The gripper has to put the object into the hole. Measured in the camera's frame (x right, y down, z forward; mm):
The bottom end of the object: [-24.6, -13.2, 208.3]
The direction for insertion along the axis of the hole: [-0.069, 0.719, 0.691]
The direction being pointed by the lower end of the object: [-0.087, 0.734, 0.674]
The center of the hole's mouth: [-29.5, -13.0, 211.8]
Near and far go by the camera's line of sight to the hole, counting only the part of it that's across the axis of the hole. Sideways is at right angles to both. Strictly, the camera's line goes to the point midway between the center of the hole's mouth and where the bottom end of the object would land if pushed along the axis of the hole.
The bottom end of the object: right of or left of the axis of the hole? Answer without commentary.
Right

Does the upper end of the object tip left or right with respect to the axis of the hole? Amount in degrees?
1° right

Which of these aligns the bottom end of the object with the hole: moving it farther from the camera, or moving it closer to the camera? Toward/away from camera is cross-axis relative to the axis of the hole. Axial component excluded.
Farther

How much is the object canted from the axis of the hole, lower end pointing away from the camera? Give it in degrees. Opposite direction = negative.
-1
